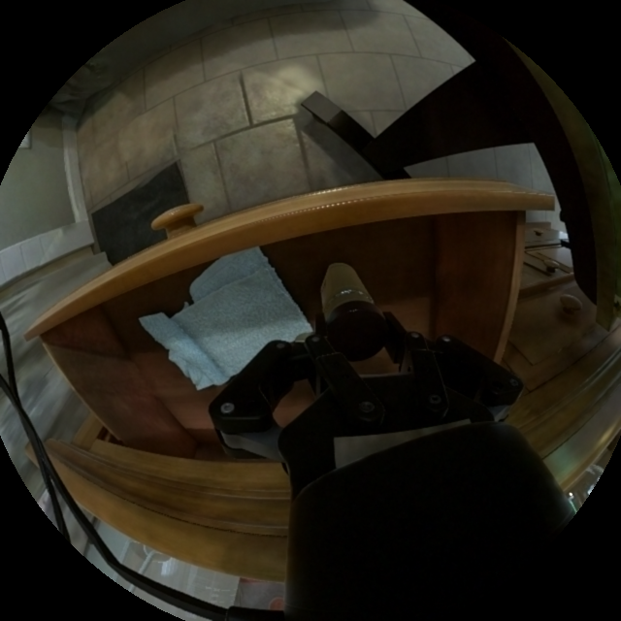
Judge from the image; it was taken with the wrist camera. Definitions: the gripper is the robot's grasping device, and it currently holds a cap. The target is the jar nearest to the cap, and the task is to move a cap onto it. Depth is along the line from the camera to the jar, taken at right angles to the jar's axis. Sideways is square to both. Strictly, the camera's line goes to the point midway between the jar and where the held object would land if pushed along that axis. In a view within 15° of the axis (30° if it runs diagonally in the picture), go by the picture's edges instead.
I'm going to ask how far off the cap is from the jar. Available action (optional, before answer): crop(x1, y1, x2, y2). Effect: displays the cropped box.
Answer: crop(310, 280, 410, 380)
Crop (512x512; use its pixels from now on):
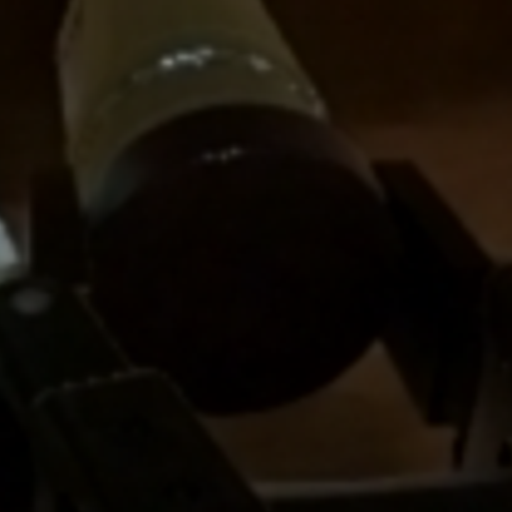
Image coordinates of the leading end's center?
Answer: [229, 242]
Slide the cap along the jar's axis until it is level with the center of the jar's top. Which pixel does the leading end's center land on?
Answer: [218, 208]
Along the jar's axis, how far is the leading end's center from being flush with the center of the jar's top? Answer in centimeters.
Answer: 0.9 cm
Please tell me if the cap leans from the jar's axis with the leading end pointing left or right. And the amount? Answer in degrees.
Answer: 2° right
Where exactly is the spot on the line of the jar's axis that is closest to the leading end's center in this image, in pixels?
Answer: [231, 247]
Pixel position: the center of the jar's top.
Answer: [219, 212]
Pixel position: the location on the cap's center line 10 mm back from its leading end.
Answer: [242, 286]
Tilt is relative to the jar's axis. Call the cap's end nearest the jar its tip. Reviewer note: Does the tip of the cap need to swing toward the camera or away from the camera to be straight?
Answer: The tip needs to swing 3° away from the camera.
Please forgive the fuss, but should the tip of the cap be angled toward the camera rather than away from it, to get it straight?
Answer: No
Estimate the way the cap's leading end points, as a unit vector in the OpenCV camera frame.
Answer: [0.00, -0.51, 0.86]
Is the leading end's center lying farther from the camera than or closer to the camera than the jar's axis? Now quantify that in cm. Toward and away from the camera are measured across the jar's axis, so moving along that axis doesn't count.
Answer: 0.1 cm closer
